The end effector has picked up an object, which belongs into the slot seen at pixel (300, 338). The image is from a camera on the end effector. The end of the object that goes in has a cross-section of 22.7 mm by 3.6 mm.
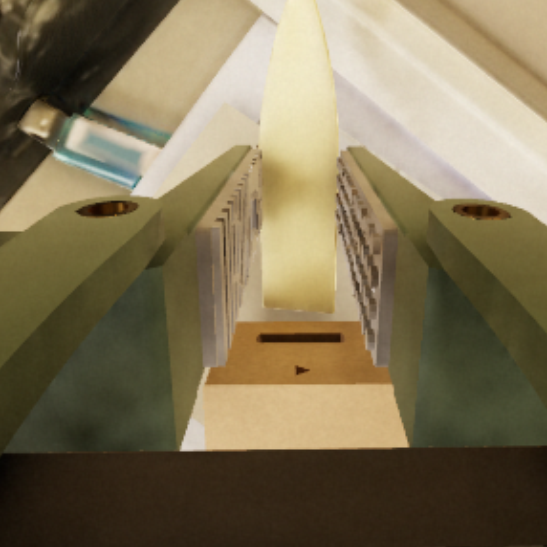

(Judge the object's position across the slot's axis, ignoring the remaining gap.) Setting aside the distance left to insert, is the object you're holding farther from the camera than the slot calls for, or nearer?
Farther
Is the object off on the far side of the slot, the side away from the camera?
Yes
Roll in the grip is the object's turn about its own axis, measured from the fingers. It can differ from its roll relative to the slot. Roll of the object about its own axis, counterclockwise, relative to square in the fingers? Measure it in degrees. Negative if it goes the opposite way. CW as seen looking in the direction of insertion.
-9.6
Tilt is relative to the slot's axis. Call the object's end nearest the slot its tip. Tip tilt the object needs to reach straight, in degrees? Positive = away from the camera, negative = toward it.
-1.7°
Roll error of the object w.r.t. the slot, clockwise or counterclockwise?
Clockwise
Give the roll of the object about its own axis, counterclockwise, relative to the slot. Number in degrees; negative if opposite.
-9.1
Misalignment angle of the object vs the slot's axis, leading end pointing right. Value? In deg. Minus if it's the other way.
0.0
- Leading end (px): (298, 309)
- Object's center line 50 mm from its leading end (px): (299, 148)
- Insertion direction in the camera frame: [-0.01, 0.98, 0.19]
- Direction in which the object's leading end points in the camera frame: [-0.01, 0.98, 0.22]
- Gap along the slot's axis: 0 mm
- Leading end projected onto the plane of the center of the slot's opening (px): (298, 311)
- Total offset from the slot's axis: 16 mm
